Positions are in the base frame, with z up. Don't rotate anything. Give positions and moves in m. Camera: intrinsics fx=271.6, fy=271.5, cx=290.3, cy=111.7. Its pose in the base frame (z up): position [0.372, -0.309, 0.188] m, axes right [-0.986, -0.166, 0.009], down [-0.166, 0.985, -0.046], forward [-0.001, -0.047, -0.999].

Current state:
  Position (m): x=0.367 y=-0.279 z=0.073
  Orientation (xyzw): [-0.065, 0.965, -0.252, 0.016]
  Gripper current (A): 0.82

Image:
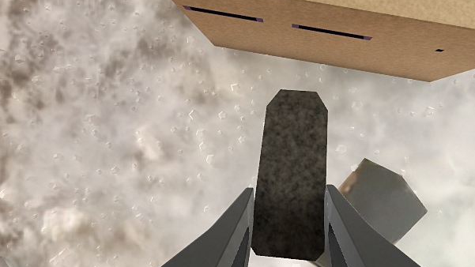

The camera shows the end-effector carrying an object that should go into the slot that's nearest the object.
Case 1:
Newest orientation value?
[-0.065, 0.965, -0.252, 0.016]
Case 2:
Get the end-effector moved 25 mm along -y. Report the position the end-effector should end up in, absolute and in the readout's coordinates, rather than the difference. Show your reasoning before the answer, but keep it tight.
Now at x=0.367 y=-0.279 z=0.073
Move by x=0.000 y=-0.025 z=0.000
x: 0.367 + 0.000 = 0.367
y: -0.279 - 0.025 = -0.304
z: 0.073 + 0.000 = 0.073
Answer: x=0.367 y=-0.304 z=0.073
